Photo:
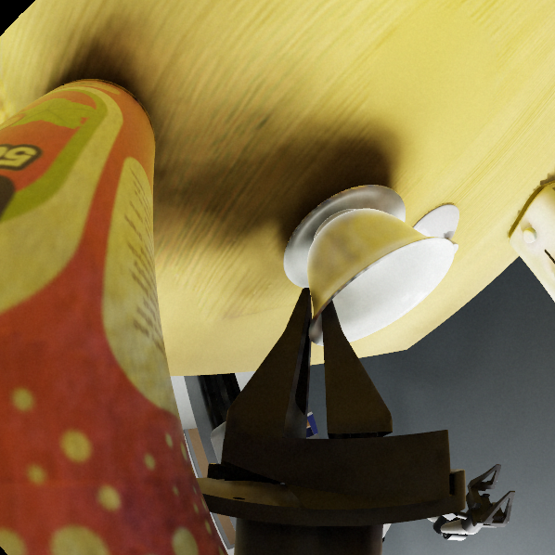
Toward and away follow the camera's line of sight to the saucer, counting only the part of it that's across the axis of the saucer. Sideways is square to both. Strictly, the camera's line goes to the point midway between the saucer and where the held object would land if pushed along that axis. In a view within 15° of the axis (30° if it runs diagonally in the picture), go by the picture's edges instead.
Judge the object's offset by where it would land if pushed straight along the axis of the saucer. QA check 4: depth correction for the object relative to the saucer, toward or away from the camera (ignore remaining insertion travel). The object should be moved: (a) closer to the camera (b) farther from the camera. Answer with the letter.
b
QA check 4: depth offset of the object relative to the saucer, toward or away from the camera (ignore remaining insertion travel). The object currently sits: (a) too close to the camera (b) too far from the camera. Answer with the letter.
a
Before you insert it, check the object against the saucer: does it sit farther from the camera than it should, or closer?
Closer
